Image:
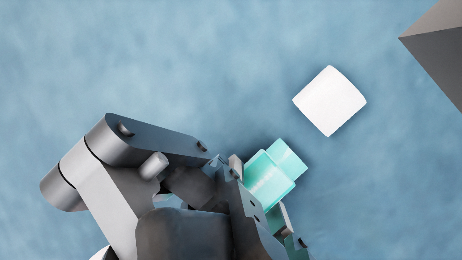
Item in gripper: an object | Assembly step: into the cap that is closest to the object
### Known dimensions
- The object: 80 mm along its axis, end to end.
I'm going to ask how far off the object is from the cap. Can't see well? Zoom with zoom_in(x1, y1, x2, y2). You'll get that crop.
zoom_in(220, 70, 400, 250)
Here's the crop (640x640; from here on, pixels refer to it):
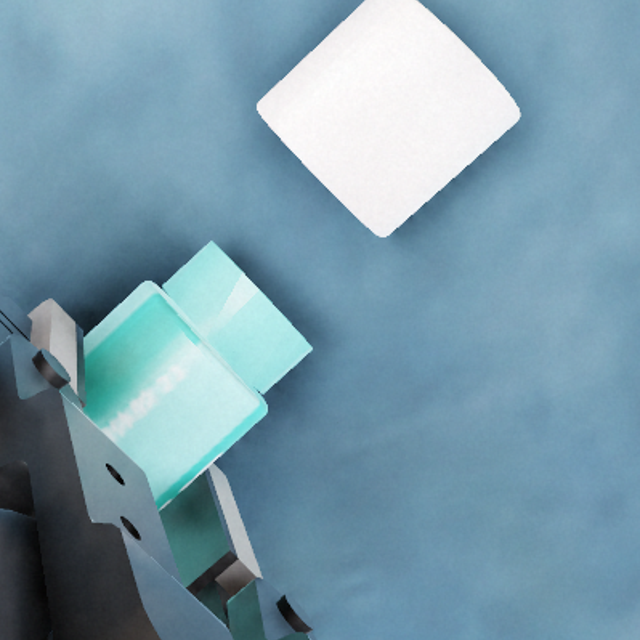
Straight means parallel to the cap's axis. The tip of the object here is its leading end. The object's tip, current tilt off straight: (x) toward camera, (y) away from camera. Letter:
y
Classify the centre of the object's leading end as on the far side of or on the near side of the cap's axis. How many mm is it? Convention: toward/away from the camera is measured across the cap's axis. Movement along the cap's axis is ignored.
Hard to tell from this view: probably between 12.0 mm to the near side and 7.0 mm to the far side. A closer look or another angle would help.
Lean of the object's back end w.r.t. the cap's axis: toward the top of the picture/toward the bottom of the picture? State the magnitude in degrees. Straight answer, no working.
1° down
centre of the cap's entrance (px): (317, 172)
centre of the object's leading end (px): (261, 293)
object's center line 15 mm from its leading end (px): (185, 364)
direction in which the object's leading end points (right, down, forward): [0.72, -0.69, -0.08]
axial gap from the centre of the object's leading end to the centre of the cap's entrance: 17.5 mm
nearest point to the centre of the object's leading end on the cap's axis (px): (226, 255)
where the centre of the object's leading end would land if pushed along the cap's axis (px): (354, 210)
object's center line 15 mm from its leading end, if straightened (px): (185, 361)
